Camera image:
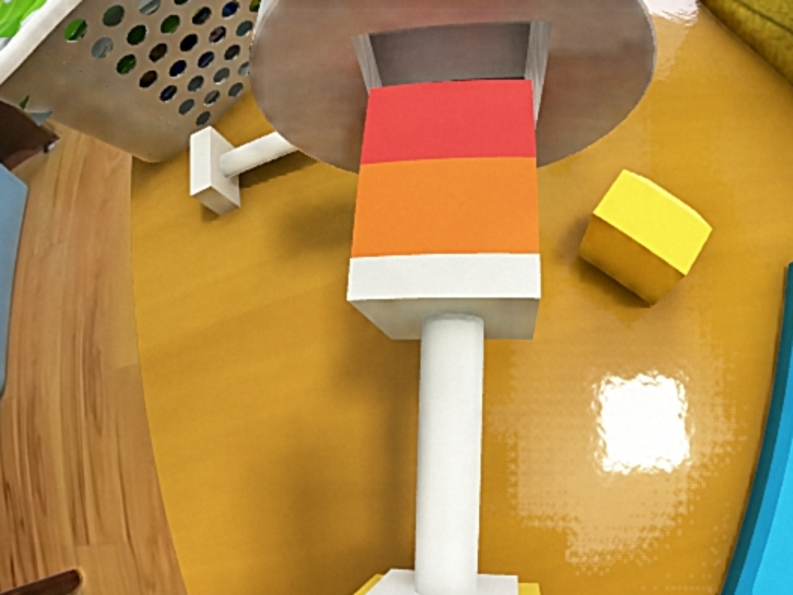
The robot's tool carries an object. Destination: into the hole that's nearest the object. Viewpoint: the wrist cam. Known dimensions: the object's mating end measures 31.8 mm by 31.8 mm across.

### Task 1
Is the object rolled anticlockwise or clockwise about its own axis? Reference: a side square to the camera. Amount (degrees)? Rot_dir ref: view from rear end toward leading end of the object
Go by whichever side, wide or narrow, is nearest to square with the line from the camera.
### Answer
7° anticlockwise

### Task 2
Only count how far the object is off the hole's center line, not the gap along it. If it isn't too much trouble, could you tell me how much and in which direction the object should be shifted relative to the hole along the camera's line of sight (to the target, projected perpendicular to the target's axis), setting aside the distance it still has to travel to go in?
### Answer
8 mm toward the camera

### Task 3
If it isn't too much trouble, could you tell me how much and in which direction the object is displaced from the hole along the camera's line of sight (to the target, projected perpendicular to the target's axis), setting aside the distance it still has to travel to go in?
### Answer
8 mm away from the camera

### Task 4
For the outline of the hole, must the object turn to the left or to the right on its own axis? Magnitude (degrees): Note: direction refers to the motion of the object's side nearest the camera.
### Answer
4° right

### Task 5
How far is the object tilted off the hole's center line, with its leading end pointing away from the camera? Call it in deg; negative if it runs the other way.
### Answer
-1
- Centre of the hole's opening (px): (456, 85)
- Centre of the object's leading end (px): (458, 126)
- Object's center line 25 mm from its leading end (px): (455, 223)
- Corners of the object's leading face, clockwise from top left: (370, 88), (531, 79), (529, 162), (402, 165)
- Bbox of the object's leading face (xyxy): [370, 79, 531, 165]
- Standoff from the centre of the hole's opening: 5 mm
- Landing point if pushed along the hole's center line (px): (456, 108)
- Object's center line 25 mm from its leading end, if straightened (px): (467, 221)
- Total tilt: 6°
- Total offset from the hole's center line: 8 mm
